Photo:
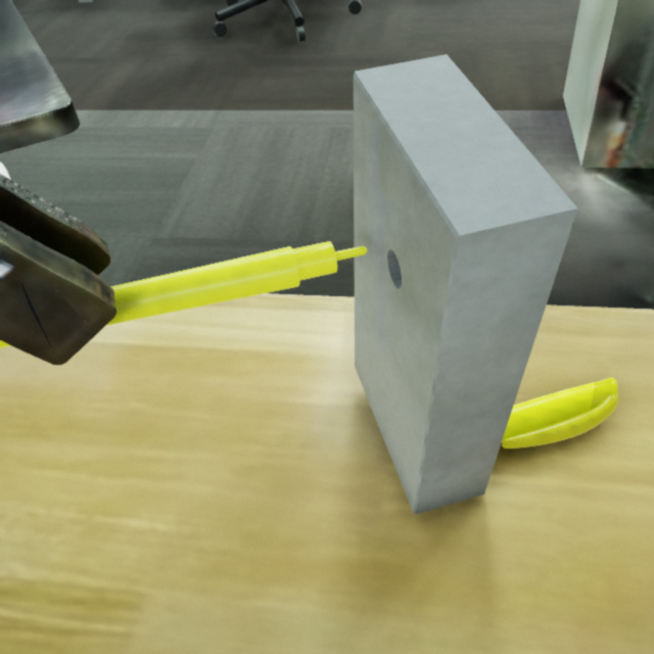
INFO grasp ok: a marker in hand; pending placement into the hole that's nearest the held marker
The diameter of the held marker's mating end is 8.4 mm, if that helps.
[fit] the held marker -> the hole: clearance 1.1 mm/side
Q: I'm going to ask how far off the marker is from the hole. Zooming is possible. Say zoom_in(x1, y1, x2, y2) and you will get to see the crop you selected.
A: zoom_in(280, 120, 450, 290)
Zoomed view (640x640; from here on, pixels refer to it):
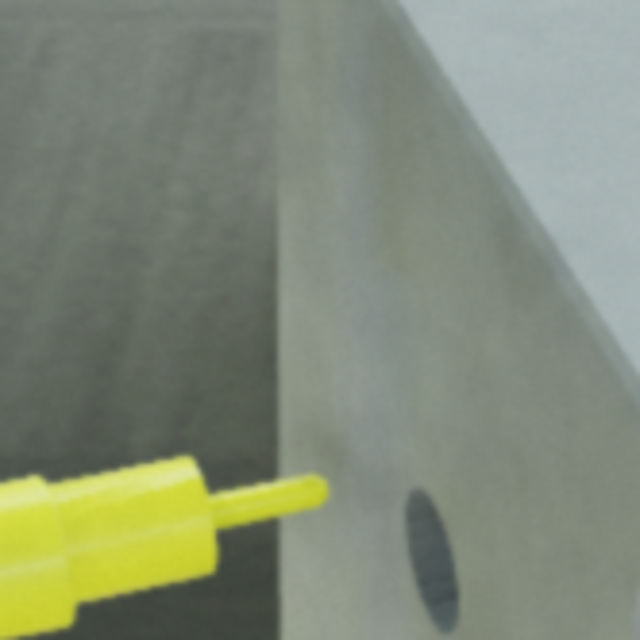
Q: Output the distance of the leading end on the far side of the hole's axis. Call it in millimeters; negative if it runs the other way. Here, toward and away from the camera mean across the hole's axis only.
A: 6
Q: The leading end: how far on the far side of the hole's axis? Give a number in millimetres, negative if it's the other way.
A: 6
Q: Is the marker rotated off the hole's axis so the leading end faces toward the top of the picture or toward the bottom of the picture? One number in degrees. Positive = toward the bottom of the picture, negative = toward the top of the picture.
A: 0.7
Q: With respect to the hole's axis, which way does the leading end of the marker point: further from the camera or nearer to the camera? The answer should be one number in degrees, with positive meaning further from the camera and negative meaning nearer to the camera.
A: 1.8
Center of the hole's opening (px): (431, 561)
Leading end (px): (328, 487)
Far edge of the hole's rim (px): (411, 564)
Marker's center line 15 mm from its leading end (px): (126, 530)
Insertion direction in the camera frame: [0.96, -0.24, 0.16]
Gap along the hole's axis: 5 mm
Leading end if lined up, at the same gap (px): (368, 576)
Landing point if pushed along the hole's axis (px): (389, 473)
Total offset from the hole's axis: 9 mm
